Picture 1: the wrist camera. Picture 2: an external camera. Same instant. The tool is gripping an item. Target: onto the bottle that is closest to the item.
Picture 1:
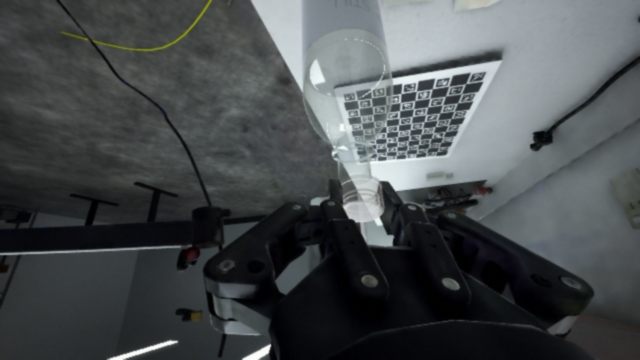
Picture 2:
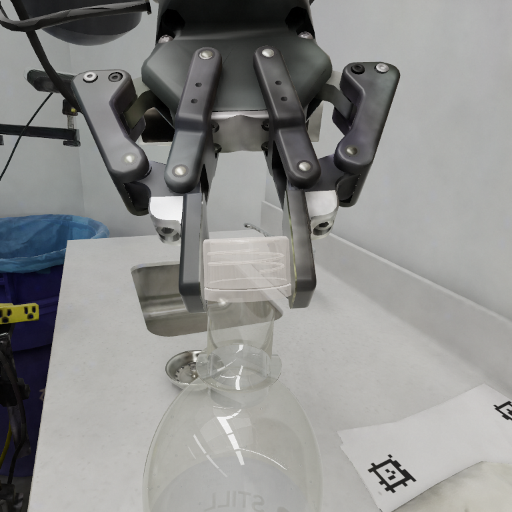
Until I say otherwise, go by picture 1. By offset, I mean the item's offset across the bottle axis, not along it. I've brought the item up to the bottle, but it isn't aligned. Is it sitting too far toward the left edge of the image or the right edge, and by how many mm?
The right edge, 2 mm
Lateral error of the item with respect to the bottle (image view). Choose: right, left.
Right
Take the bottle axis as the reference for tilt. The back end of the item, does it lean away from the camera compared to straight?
No
